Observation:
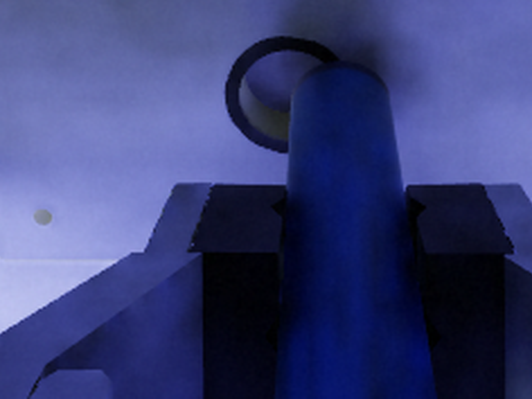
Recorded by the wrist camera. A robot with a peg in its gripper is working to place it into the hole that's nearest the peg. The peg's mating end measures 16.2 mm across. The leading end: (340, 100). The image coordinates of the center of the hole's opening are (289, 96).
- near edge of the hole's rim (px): (289, 50)
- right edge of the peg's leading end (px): (389, 100)
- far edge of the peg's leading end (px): (339, 139)
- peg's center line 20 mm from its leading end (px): (344, 203)
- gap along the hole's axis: 2.8 mm
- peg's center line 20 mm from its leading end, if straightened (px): (346, 187)
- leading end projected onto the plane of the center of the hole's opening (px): (339, 90)
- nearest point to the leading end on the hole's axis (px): (288, 106)
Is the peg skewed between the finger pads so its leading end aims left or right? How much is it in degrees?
0°
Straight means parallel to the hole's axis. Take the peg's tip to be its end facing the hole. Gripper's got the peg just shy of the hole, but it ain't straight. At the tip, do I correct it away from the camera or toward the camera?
Away
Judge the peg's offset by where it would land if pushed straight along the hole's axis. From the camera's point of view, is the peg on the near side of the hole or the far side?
The near side.
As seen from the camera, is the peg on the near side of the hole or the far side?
near
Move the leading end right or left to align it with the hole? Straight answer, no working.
left
